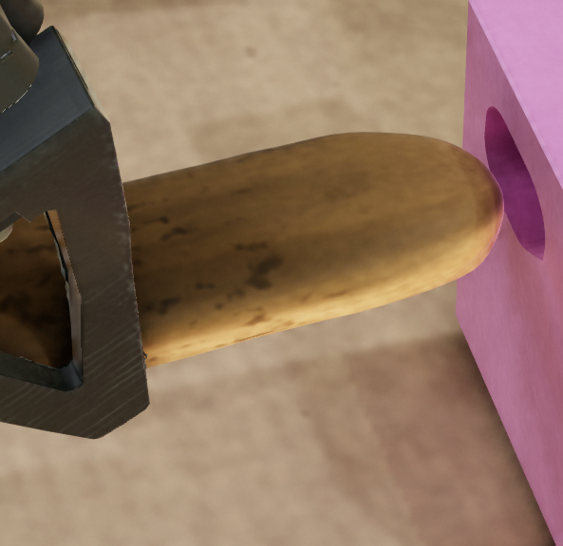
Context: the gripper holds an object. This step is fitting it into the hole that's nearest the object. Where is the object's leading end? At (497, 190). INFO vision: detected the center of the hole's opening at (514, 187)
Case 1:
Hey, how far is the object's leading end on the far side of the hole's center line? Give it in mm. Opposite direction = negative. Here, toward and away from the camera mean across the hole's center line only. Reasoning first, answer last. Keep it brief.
Leading end at (497, 190), hole at (514, 187)
Gap along the axis ≈ 3.0 mm
Pushed straight in, it lands at (514, 187)
Its miss has a component of 0.0 px to the far side
Scale that way ≈ 1.49 px/mm
Offset = 0.0 / 1.49 = 0.0 mm
So: 0.0
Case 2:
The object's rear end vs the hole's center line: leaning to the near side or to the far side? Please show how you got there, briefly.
If it were straight, the object would be seen about 75° from end-on
It's seen about 70° from end-on
Its rear end leans 75 - 70 = 5° to the near side, so its leading end points to the far side
So: Near side
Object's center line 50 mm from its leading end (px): (226, 258)
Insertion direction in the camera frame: [0.97, -0.19, 0.17]
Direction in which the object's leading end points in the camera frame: [0.94, -0.24, 0.26]
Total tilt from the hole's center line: 6°
